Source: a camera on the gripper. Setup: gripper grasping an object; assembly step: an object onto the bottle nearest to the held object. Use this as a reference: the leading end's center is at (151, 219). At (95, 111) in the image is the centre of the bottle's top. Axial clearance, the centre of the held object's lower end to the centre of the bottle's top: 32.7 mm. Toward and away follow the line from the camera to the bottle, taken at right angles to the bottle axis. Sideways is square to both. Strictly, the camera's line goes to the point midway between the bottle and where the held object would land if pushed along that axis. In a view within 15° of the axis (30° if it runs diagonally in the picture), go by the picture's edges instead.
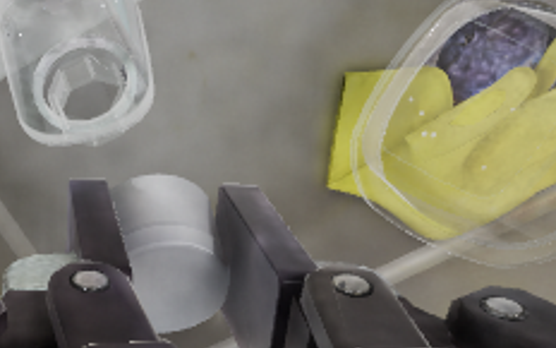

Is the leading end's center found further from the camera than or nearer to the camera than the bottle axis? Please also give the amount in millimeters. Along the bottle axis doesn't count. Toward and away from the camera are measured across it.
Further, 8.6 mm
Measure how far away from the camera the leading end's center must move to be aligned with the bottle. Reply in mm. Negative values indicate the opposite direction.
-8.6
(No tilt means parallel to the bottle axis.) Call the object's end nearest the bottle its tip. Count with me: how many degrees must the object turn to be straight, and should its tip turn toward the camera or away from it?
6.8 degrees, away from the camera.
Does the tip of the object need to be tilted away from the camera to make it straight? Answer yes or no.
yes
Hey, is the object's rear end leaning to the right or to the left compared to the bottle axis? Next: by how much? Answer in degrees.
Left, 7.8°
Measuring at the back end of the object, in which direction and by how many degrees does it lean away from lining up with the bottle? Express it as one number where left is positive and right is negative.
+7.8°
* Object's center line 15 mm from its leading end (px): (162, 275)
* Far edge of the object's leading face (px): (167, 258)
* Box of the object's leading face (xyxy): [91, 173, 211, 261]
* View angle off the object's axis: 43.7°
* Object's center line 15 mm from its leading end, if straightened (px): (170, 265)
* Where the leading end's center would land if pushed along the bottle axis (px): (117, 138)
